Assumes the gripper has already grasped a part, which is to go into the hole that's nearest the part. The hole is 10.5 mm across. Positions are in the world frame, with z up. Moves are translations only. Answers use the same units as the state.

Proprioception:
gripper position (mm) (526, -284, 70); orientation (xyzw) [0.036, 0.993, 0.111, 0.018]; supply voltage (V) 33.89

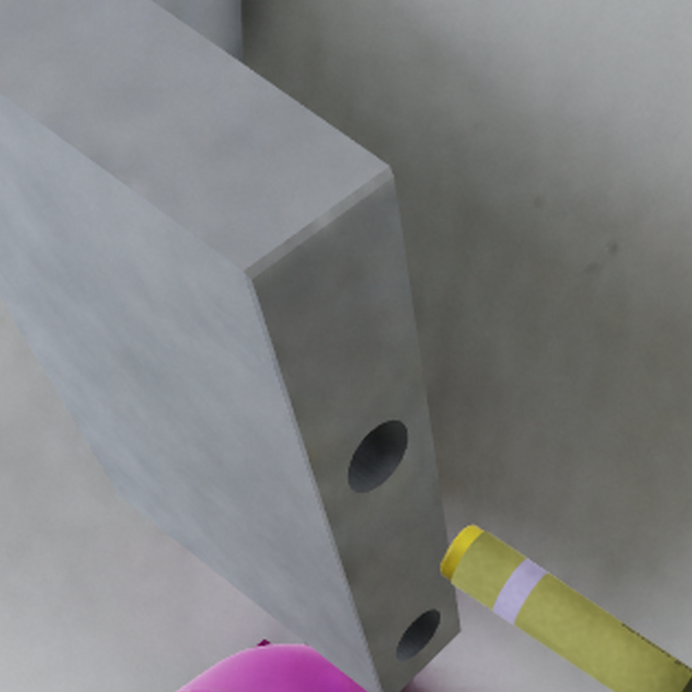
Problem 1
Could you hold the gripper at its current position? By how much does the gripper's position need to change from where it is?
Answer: (0, 0, 0)
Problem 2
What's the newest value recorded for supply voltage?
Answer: 33.89 V
